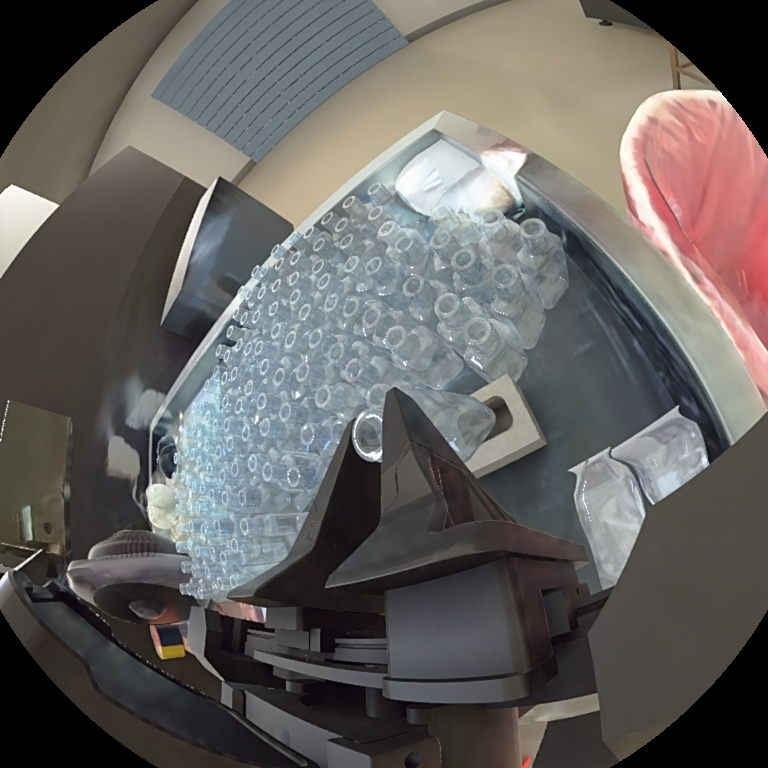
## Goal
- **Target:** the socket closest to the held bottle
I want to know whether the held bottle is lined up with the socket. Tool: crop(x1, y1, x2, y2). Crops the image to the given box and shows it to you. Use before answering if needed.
crop(320, 340, 520, 540)
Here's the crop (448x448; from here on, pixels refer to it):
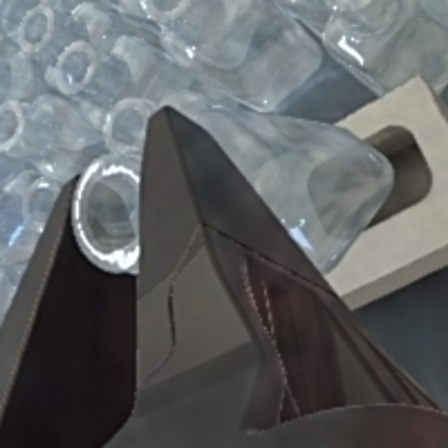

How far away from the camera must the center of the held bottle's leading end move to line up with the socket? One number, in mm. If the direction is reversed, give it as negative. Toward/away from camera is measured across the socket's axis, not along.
3.3

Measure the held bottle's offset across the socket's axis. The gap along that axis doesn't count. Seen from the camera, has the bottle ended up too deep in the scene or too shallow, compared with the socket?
Too shallow

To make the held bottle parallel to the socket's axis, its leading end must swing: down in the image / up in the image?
Down

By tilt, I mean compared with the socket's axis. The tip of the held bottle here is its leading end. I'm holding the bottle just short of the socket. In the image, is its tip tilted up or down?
Up

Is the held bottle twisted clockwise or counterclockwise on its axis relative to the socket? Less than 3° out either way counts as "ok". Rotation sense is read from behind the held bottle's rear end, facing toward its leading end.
Counterclockwise

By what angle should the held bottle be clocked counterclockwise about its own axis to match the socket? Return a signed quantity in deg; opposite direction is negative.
-25.9

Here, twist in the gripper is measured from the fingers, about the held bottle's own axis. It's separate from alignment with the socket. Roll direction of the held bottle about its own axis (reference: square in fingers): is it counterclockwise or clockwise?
Counterclockwise
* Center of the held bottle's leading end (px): (332, 201)
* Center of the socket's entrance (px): (368, 182)
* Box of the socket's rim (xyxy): [307, 125, 433, 239]
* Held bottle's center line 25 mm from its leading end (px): (286, 204)
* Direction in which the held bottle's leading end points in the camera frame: [0.63, 0.10, 0.77]
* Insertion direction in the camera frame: [0.58, 0.24, 0.78]
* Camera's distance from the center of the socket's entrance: 20.1 cm
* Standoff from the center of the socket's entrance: 30.3 mm
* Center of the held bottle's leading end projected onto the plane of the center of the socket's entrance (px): (367, 213)
